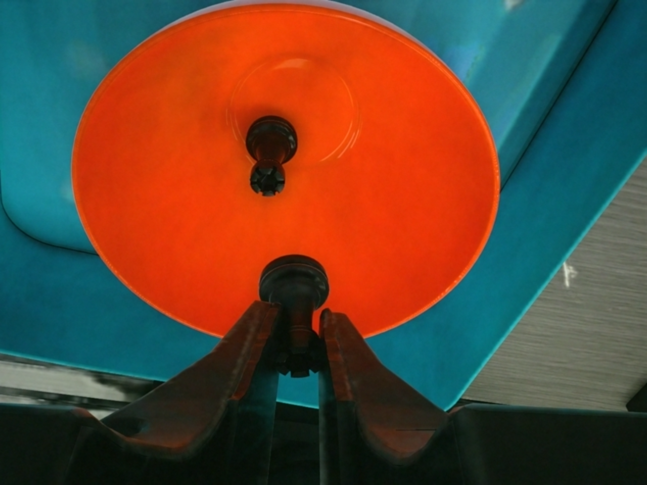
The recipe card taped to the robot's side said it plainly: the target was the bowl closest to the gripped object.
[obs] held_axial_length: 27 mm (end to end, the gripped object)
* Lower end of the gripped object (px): (293, 278)
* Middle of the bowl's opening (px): (287, 215)
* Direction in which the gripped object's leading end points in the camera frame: [-0.09, -0.64, 0.76]
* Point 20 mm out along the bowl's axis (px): (284, 266)
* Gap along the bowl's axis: 19 mm
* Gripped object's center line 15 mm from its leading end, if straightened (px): (291, 322)
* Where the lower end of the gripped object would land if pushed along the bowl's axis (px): (295, 231)
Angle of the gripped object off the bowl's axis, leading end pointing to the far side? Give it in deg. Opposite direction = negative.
1
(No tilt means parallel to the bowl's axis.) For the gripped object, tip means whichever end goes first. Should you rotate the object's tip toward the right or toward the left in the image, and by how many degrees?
Toward the right, 5°
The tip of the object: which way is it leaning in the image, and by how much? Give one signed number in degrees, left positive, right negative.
5°
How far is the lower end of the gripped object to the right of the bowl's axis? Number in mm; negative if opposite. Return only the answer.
2
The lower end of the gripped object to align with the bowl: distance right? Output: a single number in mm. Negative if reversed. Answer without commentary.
-2
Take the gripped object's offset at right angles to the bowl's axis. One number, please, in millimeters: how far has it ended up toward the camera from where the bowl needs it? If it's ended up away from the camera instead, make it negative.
-6 mm
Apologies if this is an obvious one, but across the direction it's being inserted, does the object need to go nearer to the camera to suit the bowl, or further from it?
nearer
